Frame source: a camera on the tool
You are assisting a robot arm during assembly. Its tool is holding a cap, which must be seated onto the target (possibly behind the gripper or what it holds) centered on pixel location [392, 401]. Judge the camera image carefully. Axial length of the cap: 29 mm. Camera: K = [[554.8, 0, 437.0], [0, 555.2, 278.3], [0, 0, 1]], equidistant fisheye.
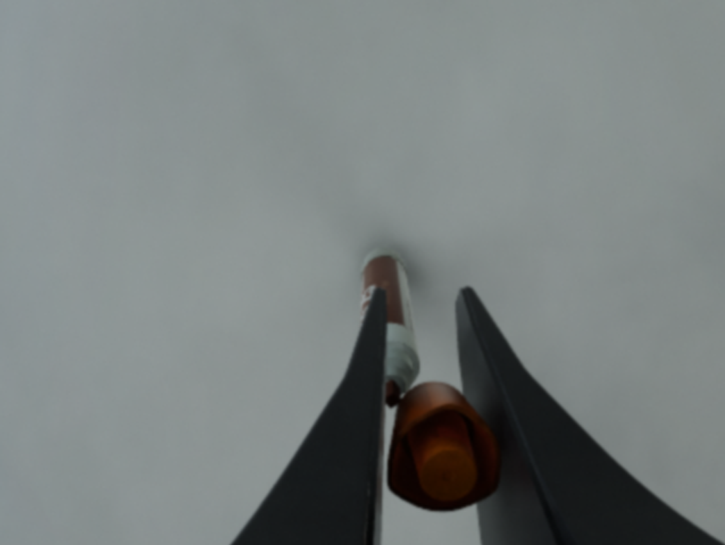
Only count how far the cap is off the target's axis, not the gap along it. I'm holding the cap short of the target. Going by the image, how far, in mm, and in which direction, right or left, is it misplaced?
8.6 mm, right
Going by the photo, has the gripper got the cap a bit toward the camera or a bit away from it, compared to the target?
A bit toward the camera, 9.6 mm.
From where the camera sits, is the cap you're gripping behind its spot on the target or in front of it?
In front
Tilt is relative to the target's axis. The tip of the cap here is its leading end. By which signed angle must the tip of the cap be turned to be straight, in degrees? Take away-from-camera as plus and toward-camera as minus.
-14°
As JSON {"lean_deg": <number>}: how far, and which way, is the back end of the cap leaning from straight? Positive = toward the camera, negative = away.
{"lean_deg": 14}
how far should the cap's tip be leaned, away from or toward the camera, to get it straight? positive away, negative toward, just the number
-14°
